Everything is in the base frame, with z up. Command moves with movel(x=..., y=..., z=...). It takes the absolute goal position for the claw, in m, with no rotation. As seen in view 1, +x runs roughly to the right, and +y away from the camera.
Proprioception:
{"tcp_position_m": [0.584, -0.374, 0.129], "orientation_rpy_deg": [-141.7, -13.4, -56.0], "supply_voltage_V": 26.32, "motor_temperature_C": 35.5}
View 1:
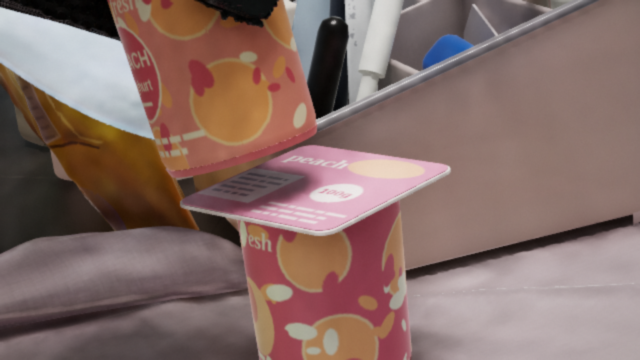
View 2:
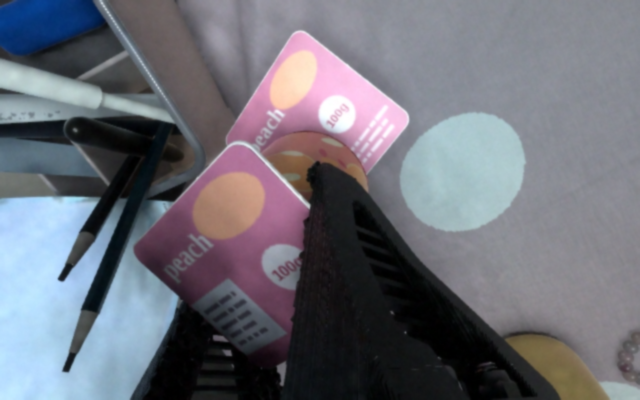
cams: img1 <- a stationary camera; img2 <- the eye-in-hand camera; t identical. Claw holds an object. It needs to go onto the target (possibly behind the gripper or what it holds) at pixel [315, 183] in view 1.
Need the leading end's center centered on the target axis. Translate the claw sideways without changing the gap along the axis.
movel(x=0.605, y=-0.375, z=0.129)
